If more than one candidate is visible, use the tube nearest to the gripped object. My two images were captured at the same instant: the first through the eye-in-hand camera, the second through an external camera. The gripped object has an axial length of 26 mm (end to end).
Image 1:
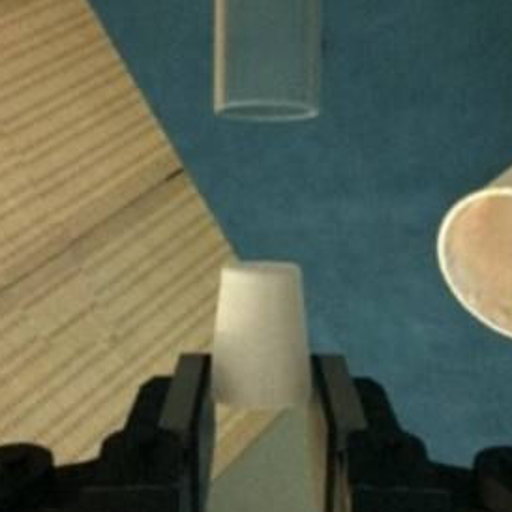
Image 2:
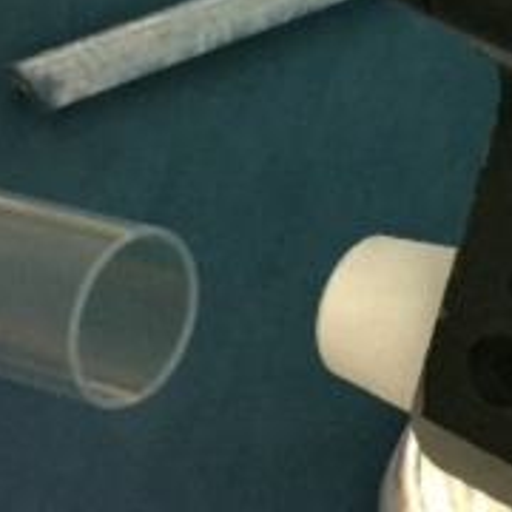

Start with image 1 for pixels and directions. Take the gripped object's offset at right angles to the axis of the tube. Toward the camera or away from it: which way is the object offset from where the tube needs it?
Toward

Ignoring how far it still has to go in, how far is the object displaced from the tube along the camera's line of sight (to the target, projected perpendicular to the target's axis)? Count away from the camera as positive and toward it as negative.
-8.2 mm

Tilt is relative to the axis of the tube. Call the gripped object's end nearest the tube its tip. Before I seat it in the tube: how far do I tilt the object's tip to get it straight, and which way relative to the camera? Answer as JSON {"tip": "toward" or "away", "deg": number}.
{"tip": "away", "deg": 4}

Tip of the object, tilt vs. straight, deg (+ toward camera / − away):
4°
